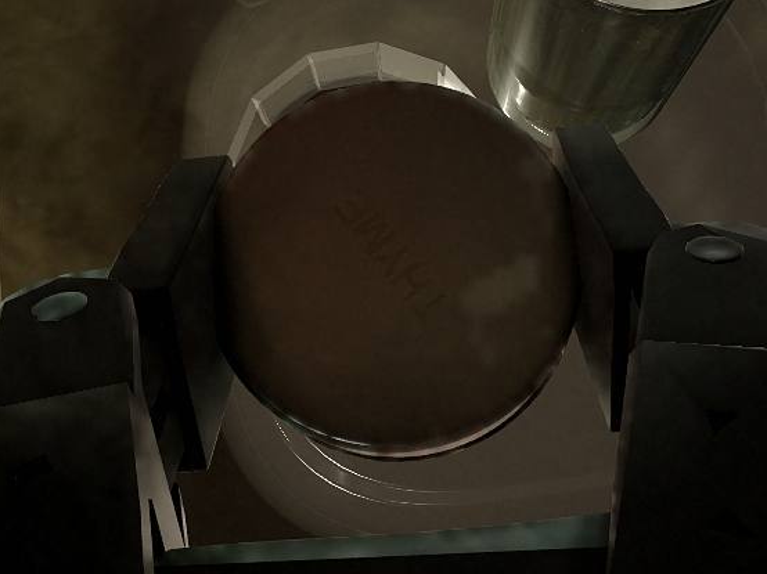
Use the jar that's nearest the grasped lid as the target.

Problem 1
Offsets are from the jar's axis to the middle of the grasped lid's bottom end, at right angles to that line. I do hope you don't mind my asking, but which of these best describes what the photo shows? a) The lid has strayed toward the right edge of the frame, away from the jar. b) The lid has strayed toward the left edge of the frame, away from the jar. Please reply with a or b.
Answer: a
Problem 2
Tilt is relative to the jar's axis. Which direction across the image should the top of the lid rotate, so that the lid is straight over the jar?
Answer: Right
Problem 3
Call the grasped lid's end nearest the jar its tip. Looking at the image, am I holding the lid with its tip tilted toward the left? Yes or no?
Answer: No
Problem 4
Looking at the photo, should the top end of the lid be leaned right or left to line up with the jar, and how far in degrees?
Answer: Right, 2°
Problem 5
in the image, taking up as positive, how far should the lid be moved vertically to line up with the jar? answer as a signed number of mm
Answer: +15.4 mm
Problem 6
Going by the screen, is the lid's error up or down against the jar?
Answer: The error is down on the screen.
